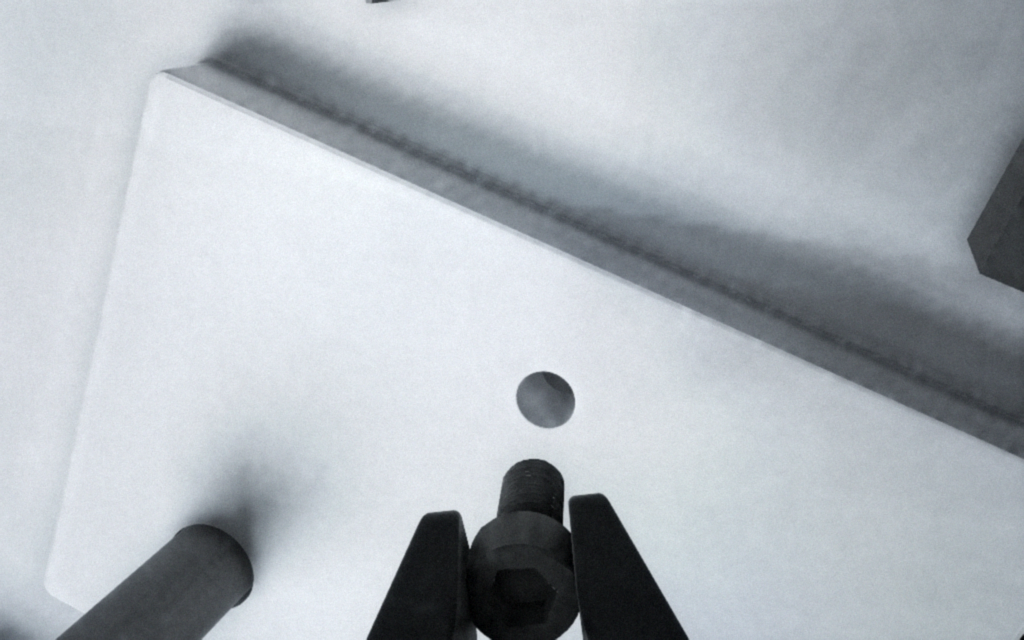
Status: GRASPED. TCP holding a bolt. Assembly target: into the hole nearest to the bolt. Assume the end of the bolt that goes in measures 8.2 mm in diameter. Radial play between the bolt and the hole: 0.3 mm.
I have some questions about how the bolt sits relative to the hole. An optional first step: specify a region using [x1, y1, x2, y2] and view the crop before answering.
[400, 330, 710, 640]
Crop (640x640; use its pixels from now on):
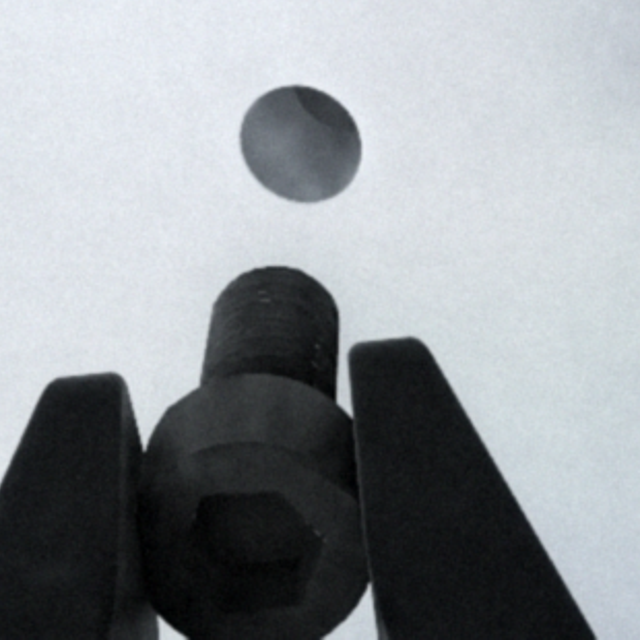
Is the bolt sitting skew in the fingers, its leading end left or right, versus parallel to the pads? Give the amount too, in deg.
right, 3°
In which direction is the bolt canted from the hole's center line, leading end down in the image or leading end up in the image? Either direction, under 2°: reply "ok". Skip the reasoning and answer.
down
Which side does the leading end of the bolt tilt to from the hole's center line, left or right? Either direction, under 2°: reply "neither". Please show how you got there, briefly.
Leading end at [275, 321]
20 mm back along its center line: [259, 474]
If it were straight, that would be at [178, 482]
The difference has a component of 78.9 px right
At about 17.52 px/mm, that's 78.9 / 17.52 = 4.5 mm
Its back end leans asin(4.5 / 20) = 13° that way, so its leading end points left
Answer: left
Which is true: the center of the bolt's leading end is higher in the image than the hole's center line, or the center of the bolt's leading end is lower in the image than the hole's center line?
lower
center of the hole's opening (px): [300, 144]
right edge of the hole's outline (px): [360, 152]
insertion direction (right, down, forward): [0.29, -0.31, 0.91]
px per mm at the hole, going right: 13.4
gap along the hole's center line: 22.4 mm
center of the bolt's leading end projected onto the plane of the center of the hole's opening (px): [358, 183]
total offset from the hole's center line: 5.1 mm
